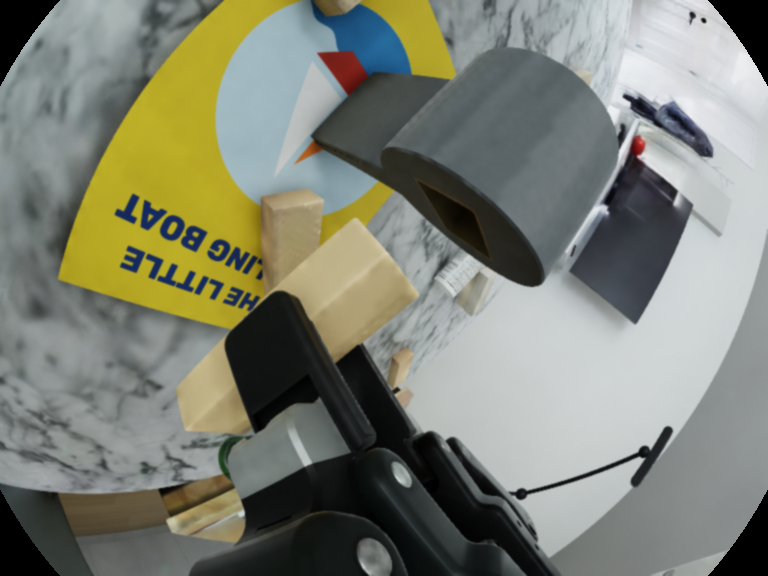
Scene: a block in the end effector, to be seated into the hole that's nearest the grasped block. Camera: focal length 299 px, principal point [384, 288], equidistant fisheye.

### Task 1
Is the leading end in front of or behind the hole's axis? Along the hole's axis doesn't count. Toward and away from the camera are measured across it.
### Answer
in front
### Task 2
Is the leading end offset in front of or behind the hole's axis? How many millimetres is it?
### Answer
in front, 5.8 mm
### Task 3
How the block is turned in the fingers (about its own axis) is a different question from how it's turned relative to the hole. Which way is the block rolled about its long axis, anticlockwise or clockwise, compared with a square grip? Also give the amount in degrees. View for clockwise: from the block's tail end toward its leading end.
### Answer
anticlockwise, 1.9°
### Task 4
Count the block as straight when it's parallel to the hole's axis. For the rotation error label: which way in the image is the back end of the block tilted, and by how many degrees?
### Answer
Left, 10.6°
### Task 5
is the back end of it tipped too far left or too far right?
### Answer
left
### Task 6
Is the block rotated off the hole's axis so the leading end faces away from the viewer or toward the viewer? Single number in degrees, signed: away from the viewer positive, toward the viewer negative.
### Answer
1.4
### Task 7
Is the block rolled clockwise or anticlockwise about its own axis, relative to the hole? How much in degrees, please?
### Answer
anticlockwise, 1.3°
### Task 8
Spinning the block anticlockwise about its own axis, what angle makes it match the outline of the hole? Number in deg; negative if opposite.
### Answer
-1.3
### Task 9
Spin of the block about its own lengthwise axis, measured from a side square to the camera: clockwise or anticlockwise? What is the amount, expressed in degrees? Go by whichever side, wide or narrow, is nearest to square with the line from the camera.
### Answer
anticlockwise, 35.3°
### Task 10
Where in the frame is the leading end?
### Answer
[390, 258]
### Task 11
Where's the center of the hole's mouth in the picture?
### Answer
[457, 222]
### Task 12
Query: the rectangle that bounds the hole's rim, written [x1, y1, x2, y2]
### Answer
[416, 180, 490, 259]
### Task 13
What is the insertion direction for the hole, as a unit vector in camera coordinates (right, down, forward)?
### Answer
[0.64, -0.77, -0.08]
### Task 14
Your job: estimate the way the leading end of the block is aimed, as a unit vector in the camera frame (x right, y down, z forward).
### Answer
[0.77, -0.64, -0.06]
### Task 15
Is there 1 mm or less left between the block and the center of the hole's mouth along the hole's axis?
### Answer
no
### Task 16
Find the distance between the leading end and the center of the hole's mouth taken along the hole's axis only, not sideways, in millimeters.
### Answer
19.6 mm
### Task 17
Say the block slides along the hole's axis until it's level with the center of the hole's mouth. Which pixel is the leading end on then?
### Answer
[439, 200]
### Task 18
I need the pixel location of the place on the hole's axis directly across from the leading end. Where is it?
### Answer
[412, 277]
